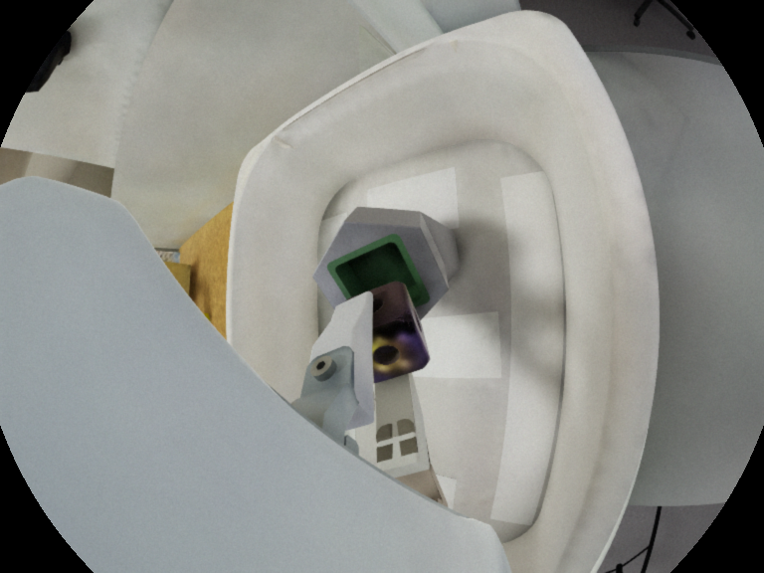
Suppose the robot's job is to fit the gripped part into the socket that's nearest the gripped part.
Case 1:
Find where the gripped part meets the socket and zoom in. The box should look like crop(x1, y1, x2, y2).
crop(310, 210, 480, 380)
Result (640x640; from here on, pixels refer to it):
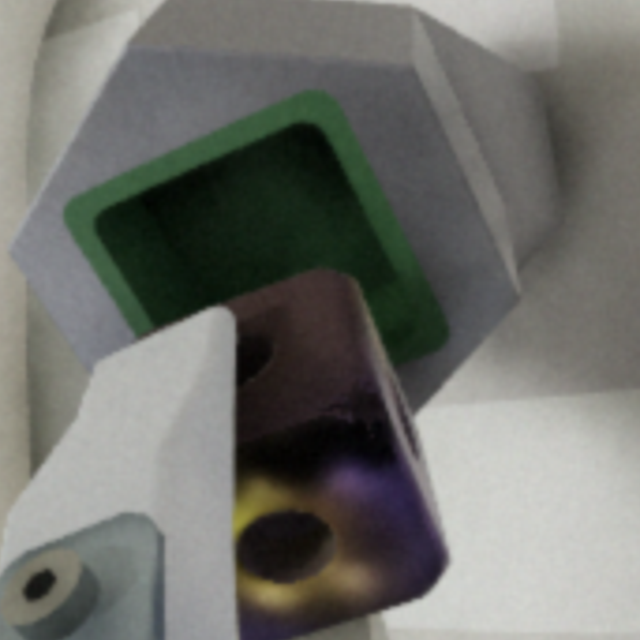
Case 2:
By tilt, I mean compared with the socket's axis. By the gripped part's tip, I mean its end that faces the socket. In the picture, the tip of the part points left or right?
left
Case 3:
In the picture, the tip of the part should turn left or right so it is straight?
right
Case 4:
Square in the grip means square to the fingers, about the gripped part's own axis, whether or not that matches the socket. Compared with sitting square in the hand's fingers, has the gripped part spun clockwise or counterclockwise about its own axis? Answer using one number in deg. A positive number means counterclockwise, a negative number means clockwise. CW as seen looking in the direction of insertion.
-5
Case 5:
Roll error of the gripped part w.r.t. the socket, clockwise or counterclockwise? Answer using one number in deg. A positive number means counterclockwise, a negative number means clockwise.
-5
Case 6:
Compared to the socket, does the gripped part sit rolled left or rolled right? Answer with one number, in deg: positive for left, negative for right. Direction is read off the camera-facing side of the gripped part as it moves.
-5
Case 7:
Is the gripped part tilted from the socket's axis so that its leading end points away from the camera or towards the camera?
Away
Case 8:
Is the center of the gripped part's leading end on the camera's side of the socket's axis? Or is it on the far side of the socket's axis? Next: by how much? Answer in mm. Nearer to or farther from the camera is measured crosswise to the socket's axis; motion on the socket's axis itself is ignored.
Far side, 11.7 mm
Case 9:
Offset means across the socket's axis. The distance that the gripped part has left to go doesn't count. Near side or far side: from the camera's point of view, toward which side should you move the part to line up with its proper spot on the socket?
Near side
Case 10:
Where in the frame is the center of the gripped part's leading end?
(275, 386)
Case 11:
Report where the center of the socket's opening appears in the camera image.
(257, 275)
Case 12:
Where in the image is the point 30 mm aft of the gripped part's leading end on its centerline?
(285, 524)
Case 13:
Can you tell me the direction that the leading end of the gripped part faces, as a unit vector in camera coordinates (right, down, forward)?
[-0.04, -0.49, 0.87]
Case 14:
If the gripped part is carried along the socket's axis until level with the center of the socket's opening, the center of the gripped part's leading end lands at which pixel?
(282, 350)
